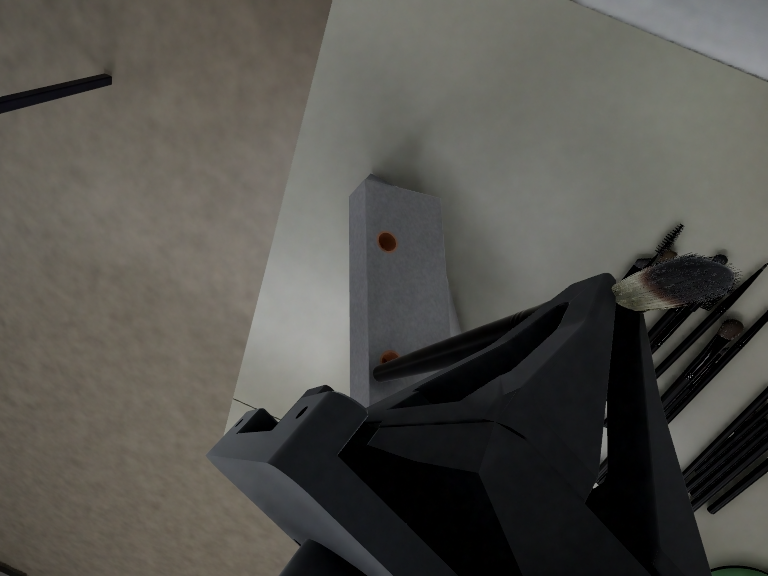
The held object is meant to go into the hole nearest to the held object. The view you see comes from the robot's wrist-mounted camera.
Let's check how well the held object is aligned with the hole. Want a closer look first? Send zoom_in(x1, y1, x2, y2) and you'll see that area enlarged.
zoom_in(320, 320, 420, 420)
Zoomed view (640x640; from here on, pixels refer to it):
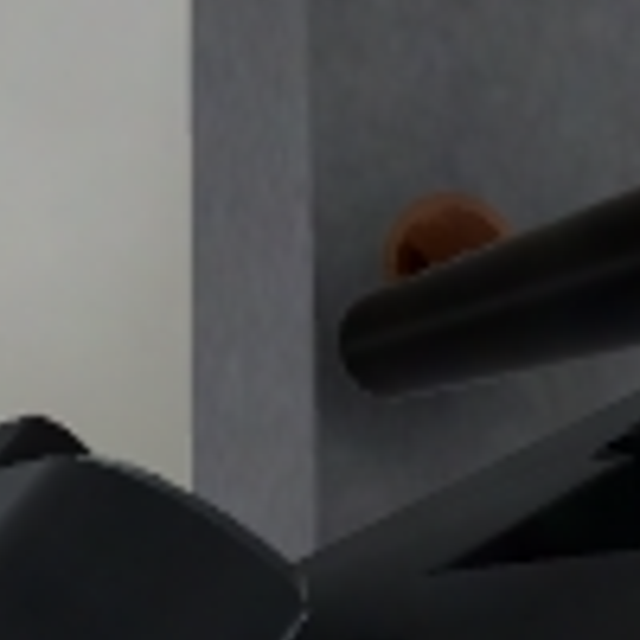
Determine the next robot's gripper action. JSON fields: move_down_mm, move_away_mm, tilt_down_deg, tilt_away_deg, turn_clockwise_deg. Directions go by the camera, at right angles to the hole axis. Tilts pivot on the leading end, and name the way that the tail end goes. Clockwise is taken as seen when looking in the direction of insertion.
{"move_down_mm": -3.6, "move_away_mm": 10.1, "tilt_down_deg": -1, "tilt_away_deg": 1, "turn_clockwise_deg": 0}
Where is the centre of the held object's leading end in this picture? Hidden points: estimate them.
(381, 346)
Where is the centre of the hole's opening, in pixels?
(456, 274)
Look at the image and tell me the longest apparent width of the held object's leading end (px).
112 px
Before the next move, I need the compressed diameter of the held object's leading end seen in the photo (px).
97 px
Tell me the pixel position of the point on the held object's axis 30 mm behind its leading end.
(559, 292)
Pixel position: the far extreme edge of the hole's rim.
(511, 254)
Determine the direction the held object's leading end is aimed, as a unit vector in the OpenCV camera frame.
[-0.45, 0.28, 0.84]
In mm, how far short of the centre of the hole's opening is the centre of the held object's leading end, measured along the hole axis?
1.5 mm
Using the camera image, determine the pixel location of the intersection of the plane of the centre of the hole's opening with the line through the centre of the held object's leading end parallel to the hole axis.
(373, 349)
